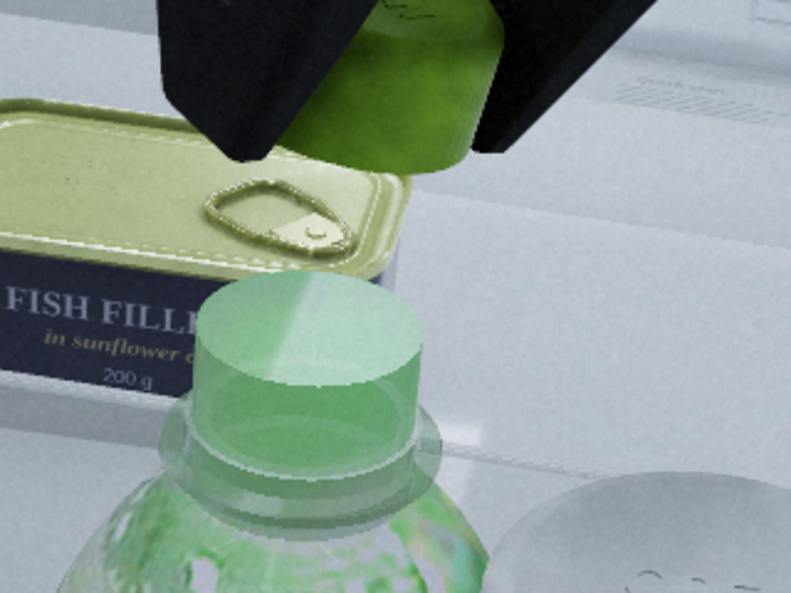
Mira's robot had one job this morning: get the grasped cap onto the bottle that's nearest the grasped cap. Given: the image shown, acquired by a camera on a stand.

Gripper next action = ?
Swing the grasped cap's top 13° to the left and 2° toward the viewer, pivoting on its lower end. Shift the grasped cap 16 mm away from the viewer. Then push it straight on.
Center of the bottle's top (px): (310, 325)
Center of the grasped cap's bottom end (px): (330, 101)
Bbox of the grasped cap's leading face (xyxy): [187, 32, 470, 174]
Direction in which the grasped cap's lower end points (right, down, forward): [-0.33, 0.87, 0.36]
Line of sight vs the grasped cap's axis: 67°
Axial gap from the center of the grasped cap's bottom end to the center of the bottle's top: 36 mm
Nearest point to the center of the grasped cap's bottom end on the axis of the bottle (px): (333, 39)
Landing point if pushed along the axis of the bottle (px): (307, 398)
